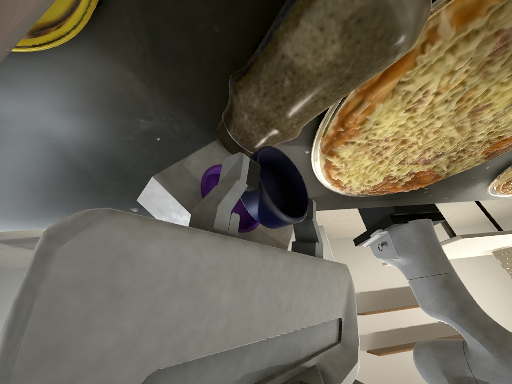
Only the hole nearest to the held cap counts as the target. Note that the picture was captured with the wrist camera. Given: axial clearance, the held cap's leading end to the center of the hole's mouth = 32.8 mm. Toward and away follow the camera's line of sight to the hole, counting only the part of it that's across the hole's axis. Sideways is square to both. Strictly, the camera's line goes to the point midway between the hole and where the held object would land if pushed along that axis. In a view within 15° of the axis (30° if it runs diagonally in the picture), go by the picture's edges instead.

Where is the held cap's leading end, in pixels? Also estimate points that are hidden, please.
(264, 192)
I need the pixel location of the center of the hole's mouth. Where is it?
(235, 196)
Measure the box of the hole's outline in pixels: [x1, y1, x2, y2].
[203, 167, 260, 229]
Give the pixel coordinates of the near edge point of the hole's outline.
(212, 211)
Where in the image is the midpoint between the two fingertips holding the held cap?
(277, 180)
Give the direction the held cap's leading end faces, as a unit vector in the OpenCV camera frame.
[-0.69, 0.38, 0.61]
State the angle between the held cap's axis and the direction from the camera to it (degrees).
54
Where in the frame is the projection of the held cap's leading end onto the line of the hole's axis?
(260, 177)
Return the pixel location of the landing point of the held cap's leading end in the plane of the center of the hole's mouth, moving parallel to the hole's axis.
(238, 210)
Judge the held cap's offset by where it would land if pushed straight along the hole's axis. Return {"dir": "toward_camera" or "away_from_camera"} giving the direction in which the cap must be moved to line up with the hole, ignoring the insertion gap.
{"dir": "away_from_camera"}
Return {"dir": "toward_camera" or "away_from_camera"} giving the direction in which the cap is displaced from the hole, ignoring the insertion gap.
{"dir": "toward_camera"}
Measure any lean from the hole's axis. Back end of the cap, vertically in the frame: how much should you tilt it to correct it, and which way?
5°, up
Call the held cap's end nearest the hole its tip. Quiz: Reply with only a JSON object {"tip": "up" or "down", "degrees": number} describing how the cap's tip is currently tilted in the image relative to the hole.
{"tip": "up", "degrees": 5}
